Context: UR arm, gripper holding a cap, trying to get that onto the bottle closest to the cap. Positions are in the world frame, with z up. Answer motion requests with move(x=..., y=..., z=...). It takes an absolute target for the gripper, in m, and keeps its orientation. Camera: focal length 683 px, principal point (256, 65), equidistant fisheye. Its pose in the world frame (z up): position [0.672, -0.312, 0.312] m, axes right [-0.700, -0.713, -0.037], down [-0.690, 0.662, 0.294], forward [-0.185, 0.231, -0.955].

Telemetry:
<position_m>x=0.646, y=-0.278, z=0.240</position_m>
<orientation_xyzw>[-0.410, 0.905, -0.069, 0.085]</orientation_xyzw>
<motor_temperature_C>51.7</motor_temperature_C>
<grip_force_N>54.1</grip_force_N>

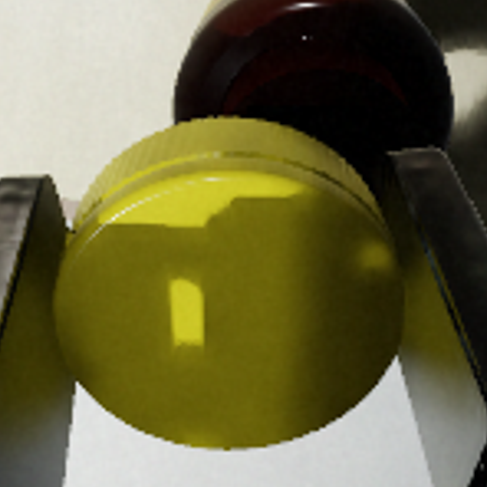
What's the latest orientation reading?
[-0.410, 0.905, -0.069, 0.085]
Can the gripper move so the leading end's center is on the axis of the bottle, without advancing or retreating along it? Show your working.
Now at x=0.646, y=-0.278, z=0.240
Move by x=-0.006, y=-0.011, z=0.000
x: 0.646 - 0.006 = 0.640
y: -0.278 - 0.011 = -0.289
z: 0.240 + 0.000 = 0.240
Answer: move(x=0.640, y=-0.289, z=0.240)
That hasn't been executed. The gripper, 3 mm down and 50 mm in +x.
move(x=0.696, y=-0.278, z=0.237)
